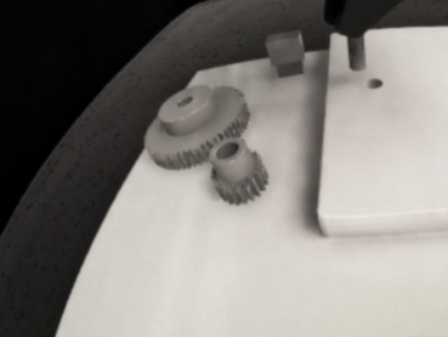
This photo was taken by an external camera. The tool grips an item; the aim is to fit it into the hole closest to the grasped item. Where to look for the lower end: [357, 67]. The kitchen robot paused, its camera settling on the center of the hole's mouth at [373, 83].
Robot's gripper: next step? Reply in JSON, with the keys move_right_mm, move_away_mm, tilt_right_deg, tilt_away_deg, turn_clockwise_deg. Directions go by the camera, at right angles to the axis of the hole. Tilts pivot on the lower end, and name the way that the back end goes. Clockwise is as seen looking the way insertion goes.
{"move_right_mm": 6.9, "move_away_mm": -3.7, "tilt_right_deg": -2, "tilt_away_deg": 0, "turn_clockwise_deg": 0}

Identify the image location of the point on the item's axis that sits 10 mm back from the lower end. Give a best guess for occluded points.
[356, 48]

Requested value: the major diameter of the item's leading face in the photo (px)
17 px

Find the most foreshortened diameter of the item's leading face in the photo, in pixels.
7 px

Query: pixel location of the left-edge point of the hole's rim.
[364, 83]

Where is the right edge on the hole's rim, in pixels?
[382, 82]

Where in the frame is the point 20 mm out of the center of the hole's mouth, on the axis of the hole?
[370, 45]

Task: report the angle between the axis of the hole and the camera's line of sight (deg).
59°

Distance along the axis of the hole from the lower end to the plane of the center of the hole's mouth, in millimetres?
7 mm

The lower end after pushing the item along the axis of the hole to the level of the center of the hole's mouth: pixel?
[359, 80]

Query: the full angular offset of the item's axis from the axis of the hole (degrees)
2°

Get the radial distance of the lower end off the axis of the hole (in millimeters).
8 mm
